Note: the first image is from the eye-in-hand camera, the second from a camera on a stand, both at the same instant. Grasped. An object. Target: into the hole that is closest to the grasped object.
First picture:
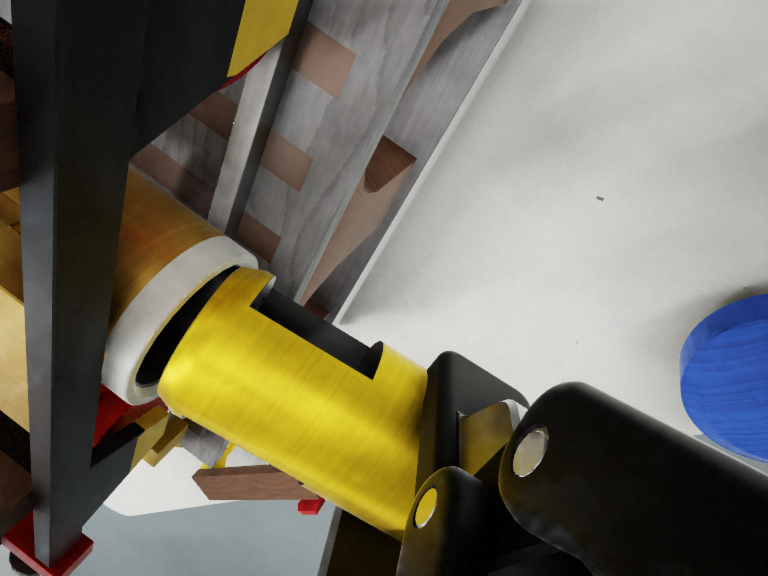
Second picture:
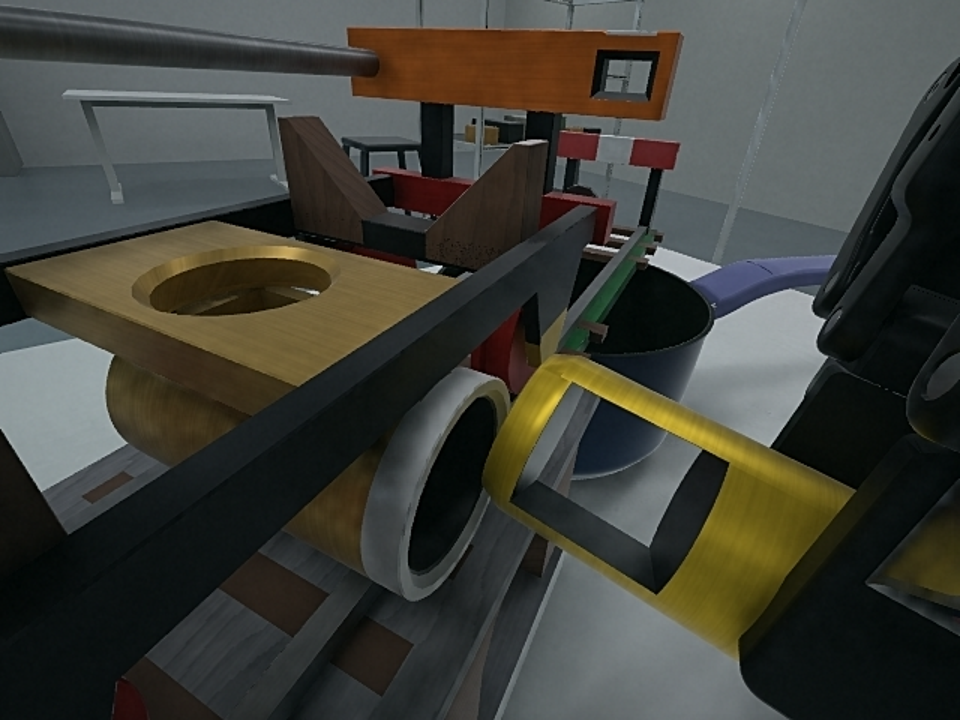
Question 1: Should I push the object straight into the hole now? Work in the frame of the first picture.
Not yet. Swing the object's rear end 5° down in the image and 8° towards the camera, pivoting on its leading end. Shift the object 1 mm down in the image and 15 mm away from the camera. Then slide it straight in.
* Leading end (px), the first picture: (202, 328)
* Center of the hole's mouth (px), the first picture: (197, 329)
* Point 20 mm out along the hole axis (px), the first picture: (269, 381)
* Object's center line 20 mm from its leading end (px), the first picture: (291, 380)
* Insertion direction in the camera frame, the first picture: [-0.82, -0.58, 0.05]
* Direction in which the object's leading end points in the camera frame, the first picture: [-0.84, -0.53, -0.12]
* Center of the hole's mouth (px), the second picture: (463, 484)
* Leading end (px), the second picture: (521, 420)
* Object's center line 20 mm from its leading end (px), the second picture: (619, 475)
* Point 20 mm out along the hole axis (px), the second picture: (569, 530)
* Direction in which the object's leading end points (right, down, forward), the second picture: [-0.84, -0.45, 0.31]
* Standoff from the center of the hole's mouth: 5 mm
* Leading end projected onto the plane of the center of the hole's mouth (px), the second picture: (497, 411)
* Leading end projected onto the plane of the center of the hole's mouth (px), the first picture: (181, 313)
